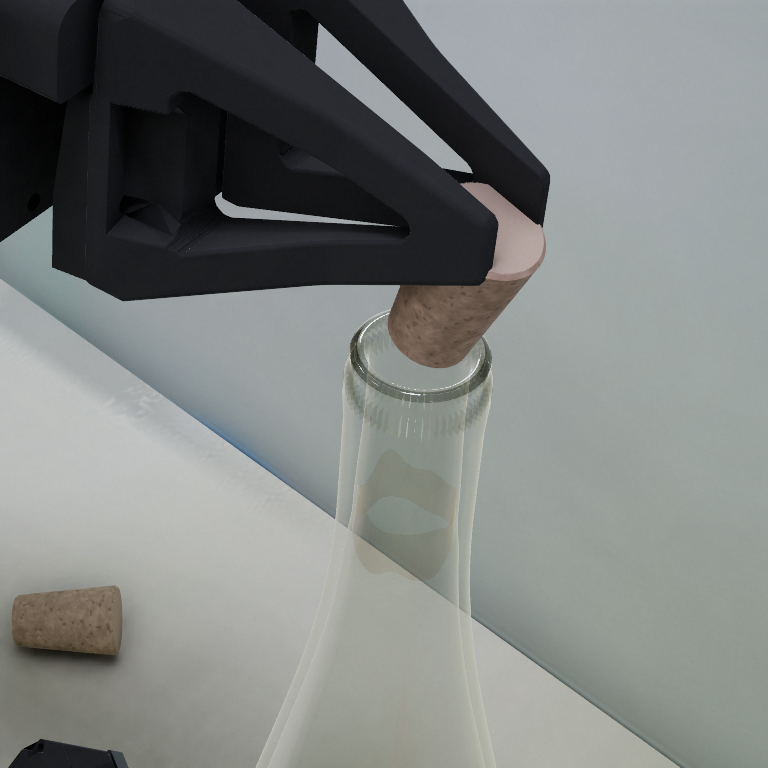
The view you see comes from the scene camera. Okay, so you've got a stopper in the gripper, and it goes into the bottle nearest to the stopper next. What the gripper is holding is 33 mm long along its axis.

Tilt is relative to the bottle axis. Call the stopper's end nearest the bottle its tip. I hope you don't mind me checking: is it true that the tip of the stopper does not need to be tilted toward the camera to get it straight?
No
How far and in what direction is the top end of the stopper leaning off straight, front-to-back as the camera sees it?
9° toward the camera
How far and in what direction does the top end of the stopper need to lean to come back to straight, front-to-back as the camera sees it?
9° away from the camera
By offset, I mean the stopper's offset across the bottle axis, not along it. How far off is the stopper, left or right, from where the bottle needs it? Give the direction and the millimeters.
0.8 mm right
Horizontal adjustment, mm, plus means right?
-0.8 mm
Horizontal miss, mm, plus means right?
0.8 mm
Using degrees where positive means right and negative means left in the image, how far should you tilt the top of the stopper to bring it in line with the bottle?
-17°
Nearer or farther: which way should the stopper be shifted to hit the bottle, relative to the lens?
Farther
